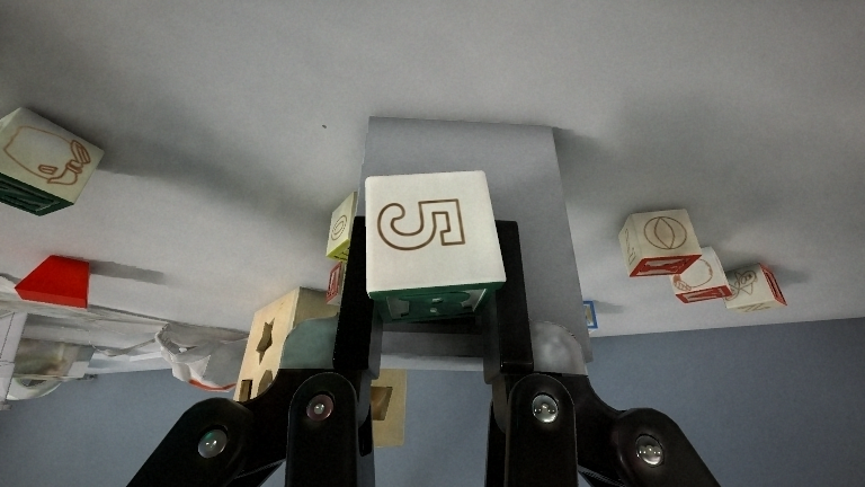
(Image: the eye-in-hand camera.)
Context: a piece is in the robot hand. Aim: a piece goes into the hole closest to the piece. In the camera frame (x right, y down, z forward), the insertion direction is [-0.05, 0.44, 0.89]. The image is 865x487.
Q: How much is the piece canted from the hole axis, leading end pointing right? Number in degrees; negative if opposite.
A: 1

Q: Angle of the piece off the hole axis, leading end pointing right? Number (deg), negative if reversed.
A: 1

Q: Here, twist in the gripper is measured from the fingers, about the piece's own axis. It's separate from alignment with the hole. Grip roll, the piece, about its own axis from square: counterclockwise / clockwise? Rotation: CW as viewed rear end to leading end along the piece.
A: Counterclockwise

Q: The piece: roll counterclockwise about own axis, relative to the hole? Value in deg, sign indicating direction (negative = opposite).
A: 7

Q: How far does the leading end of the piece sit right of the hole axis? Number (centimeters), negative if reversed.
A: -0.2

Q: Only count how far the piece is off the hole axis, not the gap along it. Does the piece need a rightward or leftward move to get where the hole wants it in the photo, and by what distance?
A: Rightward, 2 mm
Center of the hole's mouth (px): (433, 276)
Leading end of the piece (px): (428, 272)
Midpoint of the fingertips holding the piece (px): (434, 236)
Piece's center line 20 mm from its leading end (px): (429, 244)
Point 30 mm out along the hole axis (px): (439, 232)
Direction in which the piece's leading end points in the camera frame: [-0.03, 0.44, 0.90]
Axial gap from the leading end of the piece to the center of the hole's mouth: 0.5 cm
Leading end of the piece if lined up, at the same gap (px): (434, 270)
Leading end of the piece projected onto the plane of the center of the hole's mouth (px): (427, 278)
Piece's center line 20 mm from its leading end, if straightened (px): (430, 243)
